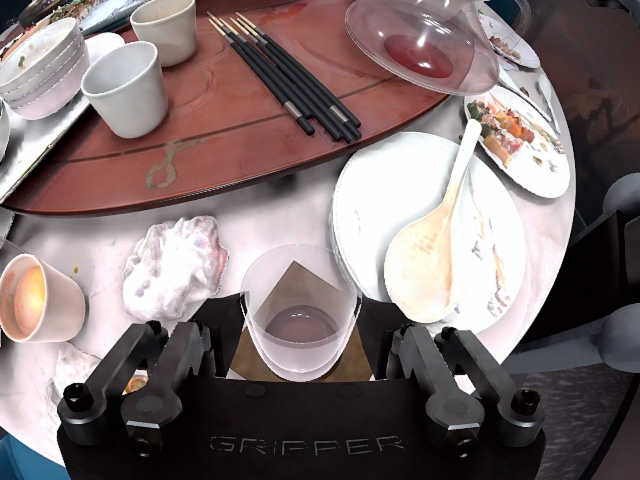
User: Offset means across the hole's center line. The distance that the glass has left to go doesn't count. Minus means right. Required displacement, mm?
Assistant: -2.7 mm
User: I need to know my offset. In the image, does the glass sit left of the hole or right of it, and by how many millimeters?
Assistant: Left of it, 2.7 mm
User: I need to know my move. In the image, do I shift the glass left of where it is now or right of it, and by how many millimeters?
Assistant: Right of it, 2.7 mm
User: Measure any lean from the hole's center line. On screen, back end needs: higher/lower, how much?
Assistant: Lower, 21°
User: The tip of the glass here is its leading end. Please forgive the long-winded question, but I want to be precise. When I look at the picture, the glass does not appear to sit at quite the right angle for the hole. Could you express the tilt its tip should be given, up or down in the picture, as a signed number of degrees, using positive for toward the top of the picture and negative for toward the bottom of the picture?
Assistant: +21°
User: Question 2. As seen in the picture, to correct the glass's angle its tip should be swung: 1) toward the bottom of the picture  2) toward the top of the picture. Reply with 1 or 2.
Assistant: 2
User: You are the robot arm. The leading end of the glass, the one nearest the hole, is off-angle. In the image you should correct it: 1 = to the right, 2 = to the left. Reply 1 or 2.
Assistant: 2
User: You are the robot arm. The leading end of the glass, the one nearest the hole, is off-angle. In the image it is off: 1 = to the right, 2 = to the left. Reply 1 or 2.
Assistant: 1
